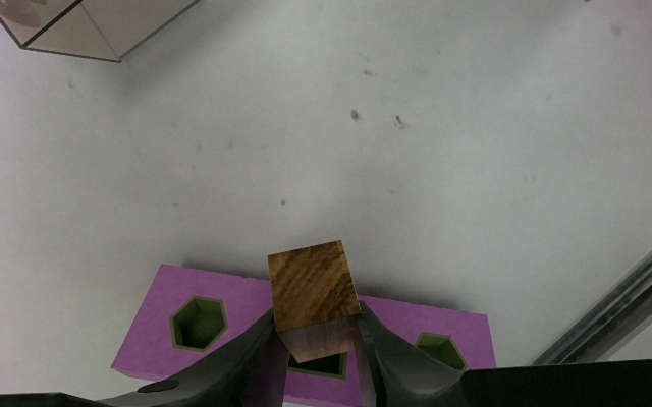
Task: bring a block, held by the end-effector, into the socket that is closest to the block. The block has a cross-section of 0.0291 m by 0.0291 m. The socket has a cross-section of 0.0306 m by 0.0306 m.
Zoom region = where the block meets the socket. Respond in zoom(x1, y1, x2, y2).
zoom(220, 240, 380, 400)
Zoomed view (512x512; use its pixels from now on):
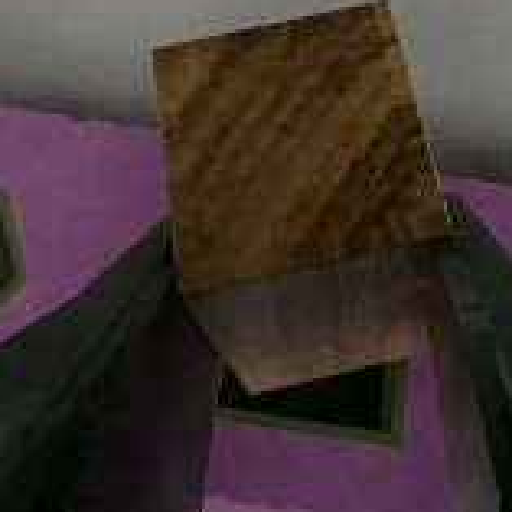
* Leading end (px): [325, 274]
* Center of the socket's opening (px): [314, 325]
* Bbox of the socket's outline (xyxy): [211, 227, 406, 433]
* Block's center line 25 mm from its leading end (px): [313, 226]
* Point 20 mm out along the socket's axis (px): [323, 290]
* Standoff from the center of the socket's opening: 27 mm
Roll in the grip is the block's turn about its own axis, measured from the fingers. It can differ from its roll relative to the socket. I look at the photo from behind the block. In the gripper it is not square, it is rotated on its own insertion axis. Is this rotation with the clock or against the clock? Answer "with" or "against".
against
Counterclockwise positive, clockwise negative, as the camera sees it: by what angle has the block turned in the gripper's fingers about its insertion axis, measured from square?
10°
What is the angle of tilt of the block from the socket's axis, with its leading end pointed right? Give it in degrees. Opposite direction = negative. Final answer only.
7
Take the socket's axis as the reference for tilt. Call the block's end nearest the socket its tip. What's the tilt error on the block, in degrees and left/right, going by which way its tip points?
7° right
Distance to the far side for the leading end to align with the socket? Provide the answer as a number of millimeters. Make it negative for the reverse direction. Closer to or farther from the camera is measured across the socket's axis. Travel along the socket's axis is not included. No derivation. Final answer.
0
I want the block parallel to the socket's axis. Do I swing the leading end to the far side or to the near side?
Near side
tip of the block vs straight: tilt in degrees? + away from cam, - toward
+5°
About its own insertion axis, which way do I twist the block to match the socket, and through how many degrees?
Clockwise, through 19 degrees.
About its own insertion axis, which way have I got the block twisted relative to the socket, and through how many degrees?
Counterclockwise, through 19 degrees.
